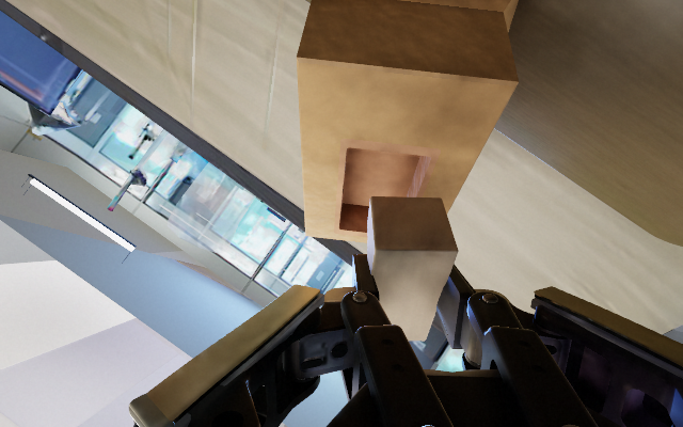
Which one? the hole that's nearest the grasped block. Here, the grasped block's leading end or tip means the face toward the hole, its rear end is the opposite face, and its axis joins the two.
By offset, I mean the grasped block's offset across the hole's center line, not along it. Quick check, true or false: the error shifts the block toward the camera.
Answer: False
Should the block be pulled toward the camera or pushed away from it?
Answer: pulled
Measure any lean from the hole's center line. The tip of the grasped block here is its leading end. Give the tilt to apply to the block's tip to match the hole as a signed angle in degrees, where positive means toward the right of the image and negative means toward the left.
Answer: +7°
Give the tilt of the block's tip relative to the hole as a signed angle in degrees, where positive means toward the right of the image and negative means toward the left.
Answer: -7°
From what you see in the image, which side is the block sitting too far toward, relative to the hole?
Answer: The right
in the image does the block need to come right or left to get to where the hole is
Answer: left
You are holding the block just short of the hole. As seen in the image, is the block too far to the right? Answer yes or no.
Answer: Yes
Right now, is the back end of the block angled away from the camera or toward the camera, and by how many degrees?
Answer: Toward the camera, 15 degrees
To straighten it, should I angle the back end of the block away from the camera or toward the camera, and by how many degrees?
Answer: Away from the camera, 15 degrees
